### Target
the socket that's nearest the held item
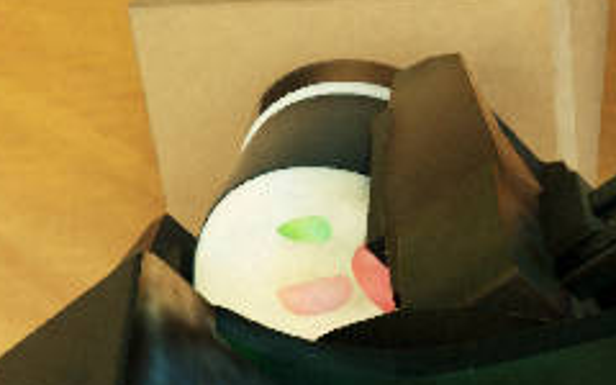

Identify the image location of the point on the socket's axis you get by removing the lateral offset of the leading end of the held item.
(364, 193)
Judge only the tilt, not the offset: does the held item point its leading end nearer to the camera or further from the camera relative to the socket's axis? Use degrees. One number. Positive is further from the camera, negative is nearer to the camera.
5
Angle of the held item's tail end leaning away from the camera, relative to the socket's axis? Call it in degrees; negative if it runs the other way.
-5
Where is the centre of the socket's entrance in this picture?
(369, 177)
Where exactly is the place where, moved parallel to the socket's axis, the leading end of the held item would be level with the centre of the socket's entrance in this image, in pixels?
(368, 178)
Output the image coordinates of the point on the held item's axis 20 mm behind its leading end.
(343, 267)
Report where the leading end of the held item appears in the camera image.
(363, 195)
